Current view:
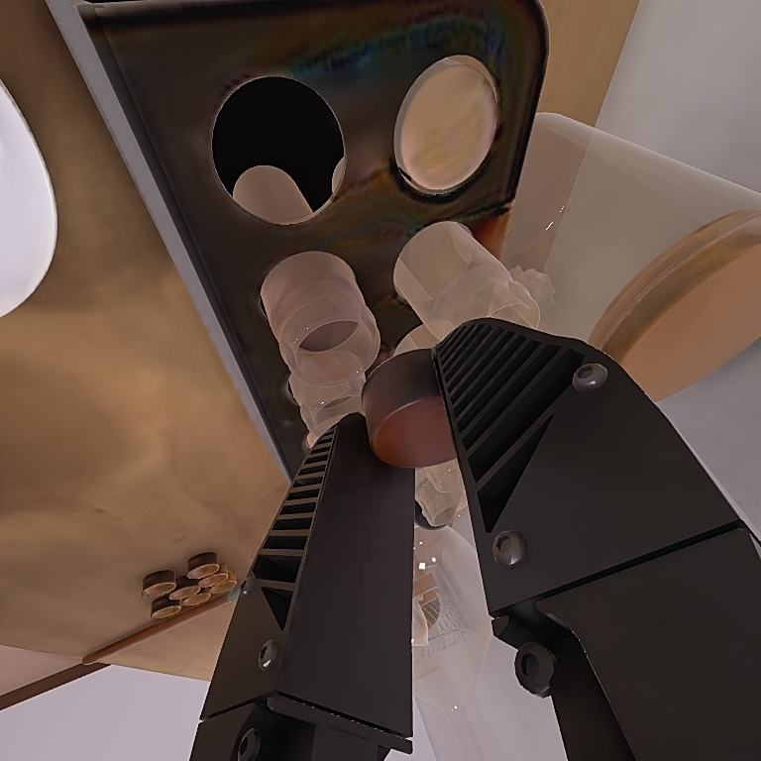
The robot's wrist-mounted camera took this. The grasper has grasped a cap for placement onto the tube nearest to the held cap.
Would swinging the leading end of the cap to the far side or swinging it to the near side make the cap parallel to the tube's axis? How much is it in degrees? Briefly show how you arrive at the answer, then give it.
If it were straight, the cap would be seen about 56° from end-on
It's seen about 50° from end-on
Its rear end leans 56 - 50 = 6° to the near side, so its leading end points to the far side
Answer: near side, 6°
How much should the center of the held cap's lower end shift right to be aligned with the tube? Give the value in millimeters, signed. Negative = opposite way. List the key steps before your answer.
Leading end at x=418, y=390, tube at x=336, y=354
Gap along the axis ≈ 15.4 mm
Pushed straight on, it lands at x=395, y=353
Its miss has a component of 52.9 px right
Scale that way ≈ 3.57 px/mm
Offset = 52.9 / 3.57 = 14.8 mm
Answer: -14.8
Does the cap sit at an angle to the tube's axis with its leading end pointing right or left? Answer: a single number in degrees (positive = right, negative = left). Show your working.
Leading end at x=418, y=390
10 mm back along its center line: x=426, y=420
If it were straight, that would be at x=435, y=419
The difference has a component of 8.3 px left
At about 4.02 px/mm, that's 8.3 / 4.02 = 2.1 mm
Its rear end leans asin(2.1 / 10) = 12° that way, so its leading end points right
Answer: 12
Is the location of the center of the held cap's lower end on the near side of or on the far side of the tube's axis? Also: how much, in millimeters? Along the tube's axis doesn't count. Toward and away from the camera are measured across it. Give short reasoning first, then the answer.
Leading end at x=418, y=390, tube at x=336, y=354
Gap along the axis ≈ 15.4 mm
Pushed straight on, it lands at x=395, y=353
Its miss has a component of 26.1 px to the far side
Scale that way ≈ 2.43 px/mm
Offset = 26.1 / 2.43 = 10.7 mm
Answer: far side, 10.7 mm
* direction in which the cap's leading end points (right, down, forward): [-0.15, -0.72, 0.68]
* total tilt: 13°
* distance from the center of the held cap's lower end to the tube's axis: 18.3 mm
